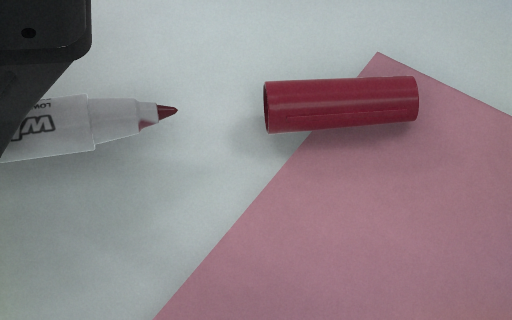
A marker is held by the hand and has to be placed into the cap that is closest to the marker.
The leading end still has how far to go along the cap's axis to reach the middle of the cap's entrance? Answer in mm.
25.5 mm

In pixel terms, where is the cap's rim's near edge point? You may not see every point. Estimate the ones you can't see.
(267, 107)

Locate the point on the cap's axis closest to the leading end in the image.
(178, 113)

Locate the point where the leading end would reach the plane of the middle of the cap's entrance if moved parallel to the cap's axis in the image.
(266, 104)

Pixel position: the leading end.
(178, 110)

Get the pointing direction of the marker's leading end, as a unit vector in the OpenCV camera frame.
[0.98, -0.14, 0.14]

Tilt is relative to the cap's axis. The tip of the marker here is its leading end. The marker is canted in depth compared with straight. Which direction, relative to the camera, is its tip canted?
Away from the camera

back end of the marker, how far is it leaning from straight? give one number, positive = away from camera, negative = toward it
-4.5°

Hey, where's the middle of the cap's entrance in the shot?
(265, 108)

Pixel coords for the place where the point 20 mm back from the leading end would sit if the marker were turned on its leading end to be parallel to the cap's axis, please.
(108, 114)

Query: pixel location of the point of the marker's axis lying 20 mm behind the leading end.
(108, 119)

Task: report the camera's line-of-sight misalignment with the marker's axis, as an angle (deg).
86.5

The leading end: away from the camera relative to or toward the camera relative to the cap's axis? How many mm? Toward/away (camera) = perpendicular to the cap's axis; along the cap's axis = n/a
Can't tell exactly from this view: somewhere between 14.0 mm toward and 1.0 mm away. I'd look again from closer, or from another side.

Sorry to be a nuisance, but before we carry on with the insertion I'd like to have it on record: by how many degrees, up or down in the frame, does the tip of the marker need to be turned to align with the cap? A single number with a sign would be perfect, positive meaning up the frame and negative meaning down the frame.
-3.8°

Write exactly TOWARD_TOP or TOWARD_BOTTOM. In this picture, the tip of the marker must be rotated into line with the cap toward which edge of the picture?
TOWARD_BOTTOM
